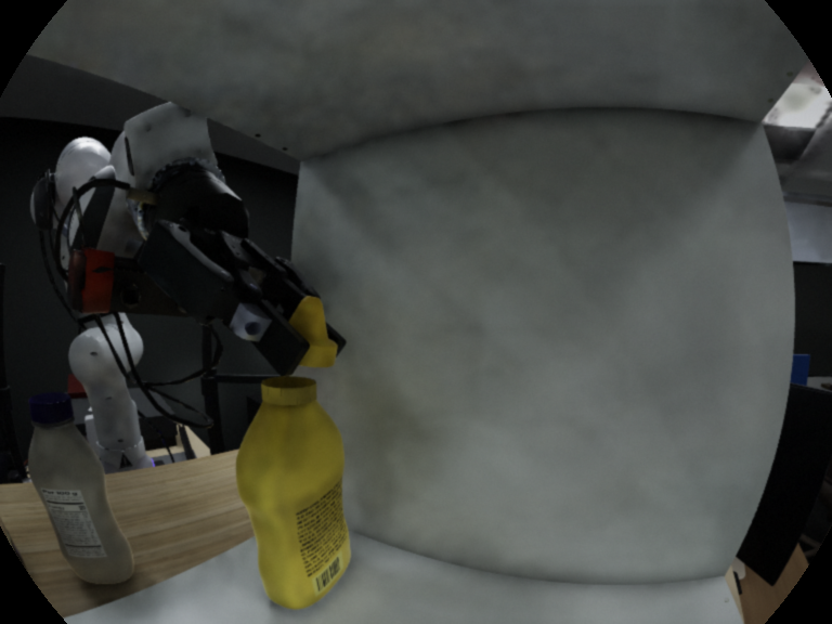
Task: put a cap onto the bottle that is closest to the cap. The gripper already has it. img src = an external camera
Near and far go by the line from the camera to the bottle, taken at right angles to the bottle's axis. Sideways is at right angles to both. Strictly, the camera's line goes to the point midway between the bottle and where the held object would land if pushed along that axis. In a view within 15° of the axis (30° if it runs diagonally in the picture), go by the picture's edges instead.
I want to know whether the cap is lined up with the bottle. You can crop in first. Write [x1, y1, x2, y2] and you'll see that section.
[240, 260, 410, 430]
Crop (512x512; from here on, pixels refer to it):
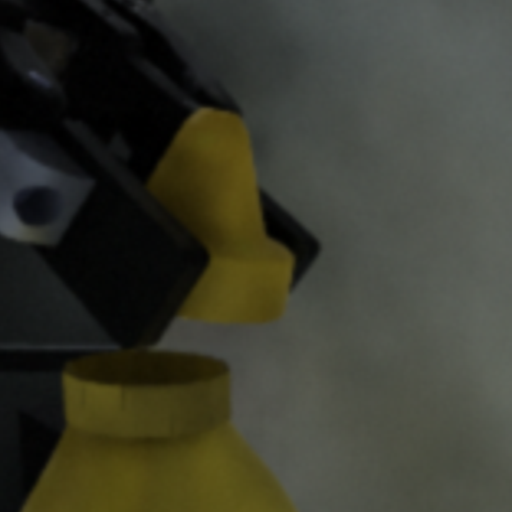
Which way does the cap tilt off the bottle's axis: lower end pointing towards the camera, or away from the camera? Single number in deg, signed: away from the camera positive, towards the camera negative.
5
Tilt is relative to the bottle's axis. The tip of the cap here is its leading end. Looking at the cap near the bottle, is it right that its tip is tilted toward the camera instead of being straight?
No
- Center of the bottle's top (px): [146, 366]
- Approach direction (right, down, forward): [-0.02, 1.00, 0.00]
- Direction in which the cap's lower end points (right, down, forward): [-0.21, 0.98, 0.01]
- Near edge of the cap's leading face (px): [187, 319]
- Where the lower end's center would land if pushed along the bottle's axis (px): [187, 366]
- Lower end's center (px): [185, 294]
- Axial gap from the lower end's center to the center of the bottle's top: 14.0 mm
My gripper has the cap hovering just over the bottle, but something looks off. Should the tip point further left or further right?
Further right.
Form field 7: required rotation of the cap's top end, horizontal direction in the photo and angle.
Left, 10°
